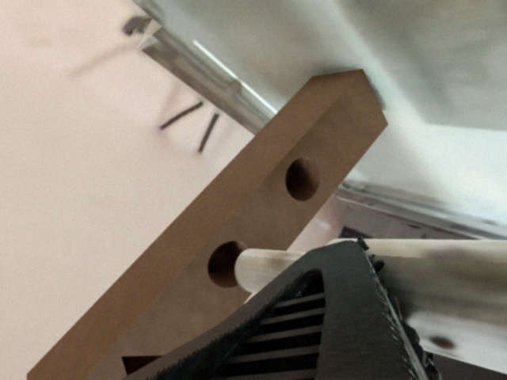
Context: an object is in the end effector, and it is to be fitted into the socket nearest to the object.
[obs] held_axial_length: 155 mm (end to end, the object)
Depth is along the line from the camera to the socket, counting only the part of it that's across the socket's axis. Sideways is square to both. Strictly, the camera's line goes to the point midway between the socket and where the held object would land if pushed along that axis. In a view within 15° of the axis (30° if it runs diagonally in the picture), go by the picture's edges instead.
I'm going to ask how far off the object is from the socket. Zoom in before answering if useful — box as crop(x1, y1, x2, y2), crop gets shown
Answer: crop(150, 160, 320, 330)
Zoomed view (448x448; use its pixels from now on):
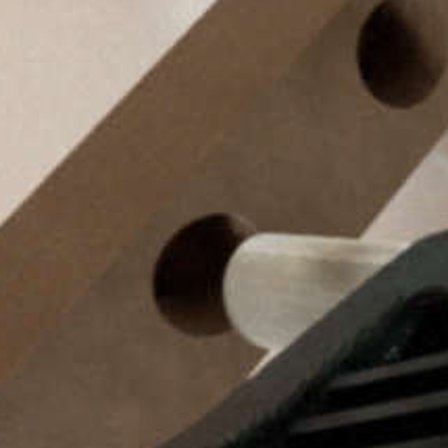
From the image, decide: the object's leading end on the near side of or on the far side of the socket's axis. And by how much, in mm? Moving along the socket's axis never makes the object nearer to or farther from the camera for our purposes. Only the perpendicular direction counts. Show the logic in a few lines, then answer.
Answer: Leading end at (268, 290), socket at (212, 276)
Gap along the axis ≈ 25.5 mm
Pushed straight in, it lands at (185, 238)
Its miss has a component of 42.5 px to the near side
Scale that way ≈ 4.8 px/mm
Offset = 42.5 / 4.8 = 8.9 mm
=> near side, 8.9 mm
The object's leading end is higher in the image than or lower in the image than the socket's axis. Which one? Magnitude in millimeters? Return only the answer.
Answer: higher, 2.9 mm
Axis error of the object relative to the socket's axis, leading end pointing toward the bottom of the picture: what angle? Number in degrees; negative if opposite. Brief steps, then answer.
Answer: Leading end at (268, 290)
10 mm back along its center line: (311, 296)
If it were straight, that would be at (308, 315)
The difference has a component of 17.6 px toward the top of the picture
At about 7.42 px/mm, that's 17.6 / 7.42 = 2.4 mm
Its tail end leans asin(2.4 / 10) = 14° that way, so its leading end points toward the bottom of the picture
=> 14
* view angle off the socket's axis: 36°
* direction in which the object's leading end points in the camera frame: [-0.59, 0.10, 0.80]
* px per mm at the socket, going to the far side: 4.7
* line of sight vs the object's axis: 36°
